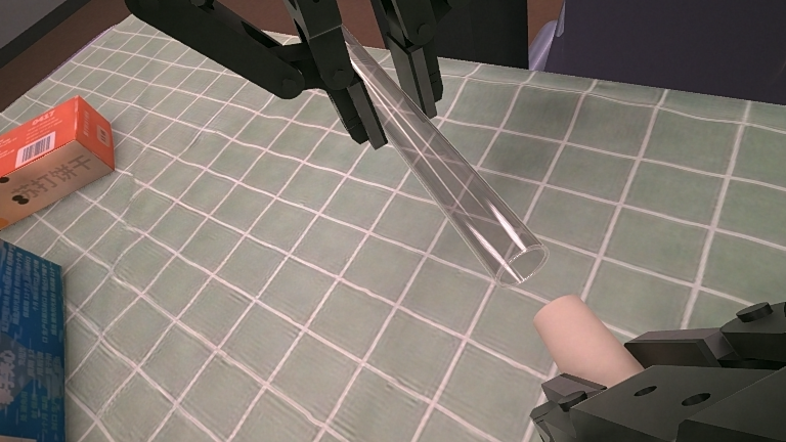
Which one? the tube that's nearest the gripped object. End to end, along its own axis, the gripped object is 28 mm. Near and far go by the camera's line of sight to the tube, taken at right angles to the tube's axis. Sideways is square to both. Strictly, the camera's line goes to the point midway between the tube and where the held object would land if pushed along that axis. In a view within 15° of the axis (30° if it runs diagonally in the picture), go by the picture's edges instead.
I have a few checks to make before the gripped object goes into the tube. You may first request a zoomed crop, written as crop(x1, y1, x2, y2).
crop(450, 240, 650, 440)
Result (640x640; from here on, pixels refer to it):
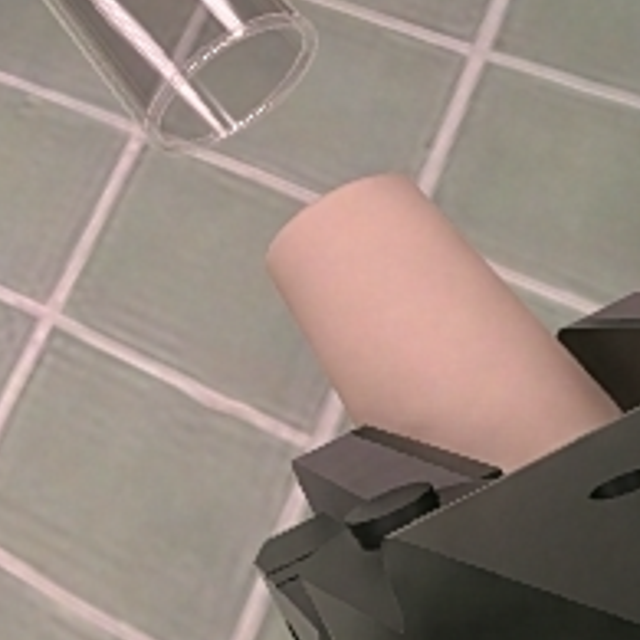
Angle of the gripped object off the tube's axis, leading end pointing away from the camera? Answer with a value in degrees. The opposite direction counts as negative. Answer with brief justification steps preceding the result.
Leading end at (337, 224)
20 mm back along its center line: (479, 420)
If it were straight, that would be at (495, 416)
The difference has a component of 3.5 px toward the camera
At about 2.32 px/mm, that's 3.5 / 2.32 = 1.5 mm
Its rear end leans asin(1.5 / 20) = 4° that way, so its leading end points away from the camera
Answer: 4
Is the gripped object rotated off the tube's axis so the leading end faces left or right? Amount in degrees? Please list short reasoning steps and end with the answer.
Leading end at (337, 224)
20 mm back along its center line: (479, 420)
If it were straight, that would be at (495, 416)
The difference has a component of 15.2 px left
At about 12.35 px/mm, that's 15.2 / 12.35 = 1.2 mm
Its rear end leans asin(1.2 / 20) = 3° that way, so its leading end points right
Answer: right, 3°
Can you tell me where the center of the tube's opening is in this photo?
(235, 91)
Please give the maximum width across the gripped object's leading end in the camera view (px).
173 px
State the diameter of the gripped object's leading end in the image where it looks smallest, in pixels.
68 px
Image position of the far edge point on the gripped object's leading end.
(358, 249)
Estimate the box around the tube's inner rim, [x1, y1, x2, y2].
[161, 29, 308, 149]
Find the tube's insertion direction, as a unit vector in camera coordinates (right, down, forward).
[-0.42, -0.66, 0.62]
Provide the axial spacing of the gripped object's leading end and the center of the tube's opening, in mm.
16.3 mm
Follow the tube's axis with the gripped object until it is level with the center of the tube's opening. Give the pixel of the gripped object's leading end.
(230, 94)
